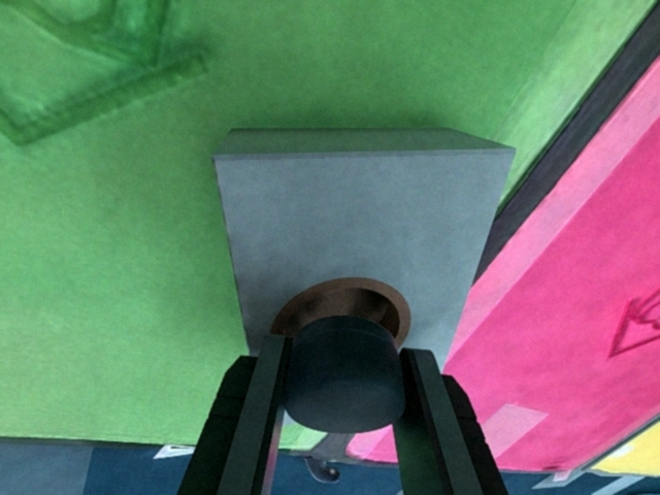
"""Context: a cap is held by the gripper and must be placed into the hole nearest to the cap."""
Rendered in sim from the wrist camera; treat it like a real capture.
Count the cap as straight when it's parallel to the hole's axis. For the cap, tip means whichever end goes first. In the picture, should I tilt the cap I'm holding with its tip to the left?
Yes
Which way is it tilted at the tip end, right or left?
right
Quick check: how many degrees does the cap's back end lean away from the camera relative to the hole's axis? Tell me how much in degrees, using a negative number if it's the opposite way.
6
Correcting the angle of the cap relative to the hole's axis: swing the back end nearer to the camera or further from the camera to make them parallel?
nearer
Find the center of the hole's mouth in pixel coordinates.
[342, 334]
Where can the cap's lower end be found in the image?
[343, 346]
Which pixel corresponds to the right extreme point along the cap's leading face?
[395, 342]
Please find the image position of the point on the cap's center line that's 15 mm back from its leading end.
[344, 401]
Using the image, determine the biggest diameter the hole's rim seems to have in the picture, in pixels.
120 px
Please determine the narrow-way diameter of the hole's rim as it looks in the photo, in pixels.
82 px
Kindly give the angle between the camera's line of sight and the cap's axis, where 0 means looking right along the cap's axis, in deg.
57°
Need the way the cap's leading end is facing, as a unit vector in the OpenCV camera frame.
[0.02, -0.62, 0.78]
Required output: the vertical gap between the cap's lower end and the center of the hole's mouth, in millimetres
3.9 mm
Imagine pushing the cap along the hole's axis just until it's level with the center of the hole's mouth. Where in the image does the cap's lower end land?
[340, 336]
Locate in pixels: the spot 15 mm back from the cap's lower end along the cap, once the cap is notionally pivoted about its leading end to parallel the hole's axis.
[356, 396]
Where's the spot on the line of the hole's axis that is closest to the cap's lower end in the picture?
[345, 345]
